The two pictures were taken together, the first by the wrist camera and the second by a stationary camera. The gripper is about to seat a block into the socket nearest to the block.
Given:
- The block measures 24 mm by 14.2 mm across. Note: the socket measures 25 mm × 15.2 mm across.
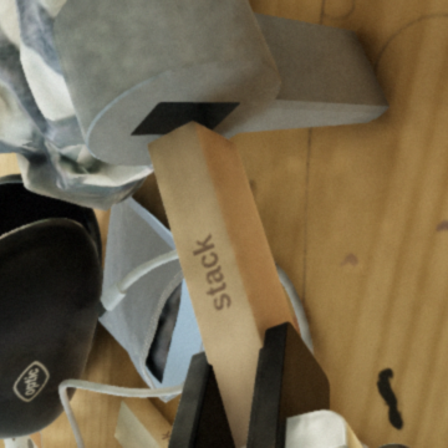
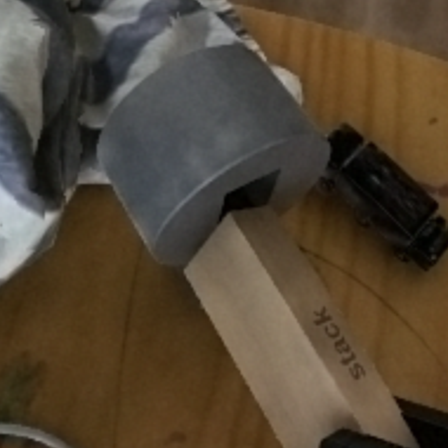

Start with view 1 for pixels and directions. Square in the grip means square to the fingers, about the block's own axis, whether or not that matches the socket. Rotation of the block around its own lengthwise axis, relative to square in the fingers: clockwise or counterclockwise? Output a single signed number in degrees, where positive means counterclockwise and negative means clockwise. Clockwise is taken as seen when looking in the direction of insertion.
+1
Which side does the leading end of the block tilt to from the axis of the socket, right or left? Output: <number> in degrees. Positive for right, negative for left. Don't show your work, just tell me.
+4
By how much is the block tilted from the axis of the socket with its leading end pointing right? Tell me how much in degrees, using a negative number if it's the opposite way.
+4
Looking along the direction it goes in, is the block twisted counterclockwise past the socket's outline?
No.
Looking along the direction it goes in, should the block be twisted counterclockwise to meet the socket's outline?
Yes.
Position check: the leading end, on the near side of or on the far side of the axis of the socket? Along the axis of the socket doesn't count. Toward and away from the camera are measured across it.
Far side
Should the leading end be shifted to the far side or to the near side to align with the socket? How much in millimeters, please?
Near side, 9 mm
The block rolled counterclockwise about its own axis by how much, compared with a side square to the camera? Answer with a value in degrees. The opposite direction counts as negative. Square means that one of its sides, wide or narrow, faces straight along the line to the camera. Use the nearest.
+24
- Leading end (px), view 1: (192, 143)
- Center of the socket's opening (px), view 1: (186, 118)
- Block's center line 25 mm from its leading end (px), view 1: (220, 232)
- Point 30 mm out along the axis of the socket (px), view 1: (227, 228)
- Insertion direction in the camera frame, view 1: [-0.35, -0.90, 0.25]
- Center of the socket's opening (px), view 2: (245, 206)
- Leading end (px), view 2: (225, 238)
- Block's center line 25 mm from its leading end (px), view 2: (278, 325)
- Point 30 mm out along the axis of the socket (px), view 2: (313, 311)
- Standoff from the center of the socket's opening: 3 mm
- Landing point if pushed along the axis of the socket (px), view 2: (218, 227)
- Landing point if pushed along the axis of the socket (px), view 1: (188, 132)
